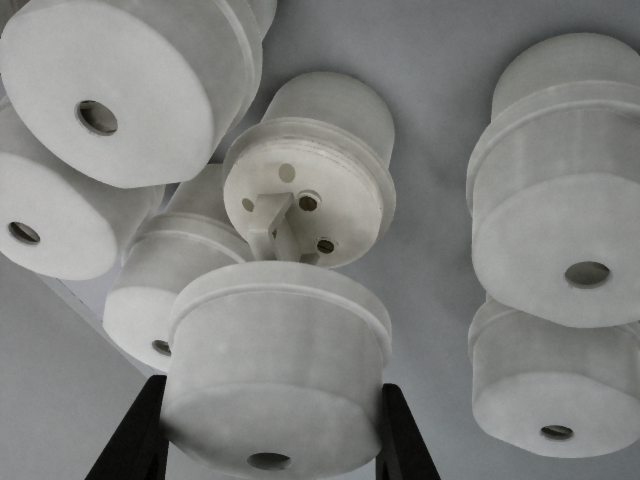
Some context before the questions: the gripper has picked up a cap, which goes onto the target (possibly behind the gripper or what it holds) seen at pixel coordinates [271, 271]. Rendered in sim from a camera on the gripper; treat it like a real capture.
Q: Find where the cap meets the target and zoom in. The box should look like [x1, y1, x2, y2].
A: [110, 160, 430, 480]
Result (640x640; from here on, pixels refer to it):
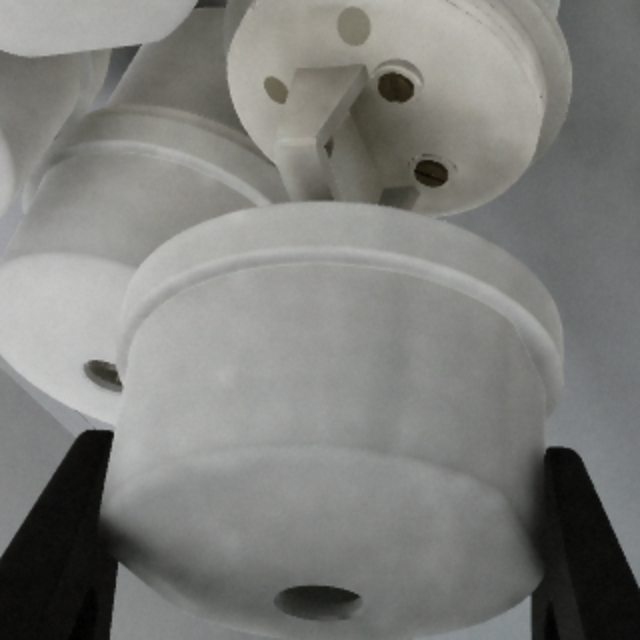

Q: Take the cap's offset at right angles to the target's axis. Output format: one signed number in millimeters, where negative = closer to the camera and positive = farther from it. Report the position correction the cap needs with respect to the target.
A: -0.8

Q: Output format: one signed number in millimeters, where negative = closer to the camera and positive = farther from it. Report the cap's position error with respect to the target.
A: 0.8

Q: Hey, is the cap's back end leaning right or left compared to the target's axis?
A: right

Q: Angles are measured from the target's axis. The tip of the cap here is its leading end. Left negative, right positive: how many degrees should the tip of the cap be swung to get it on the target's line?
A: 11°

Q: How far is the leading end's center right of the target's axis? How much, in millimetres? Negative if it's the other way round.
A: 6.7

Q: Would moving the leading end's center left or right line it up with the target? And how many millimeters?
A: 6.7 mm left
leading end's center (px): [343, 337]
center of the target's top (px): [323, 223]
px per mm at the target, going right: 8.1
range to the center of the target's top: 15.0 cm

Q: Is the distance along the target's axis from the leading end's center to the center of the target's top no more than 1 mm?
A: no
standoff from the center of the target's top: 14.2 mm
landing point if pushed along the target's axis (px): [373, 245]
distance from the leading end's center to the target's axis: 6.7 mm
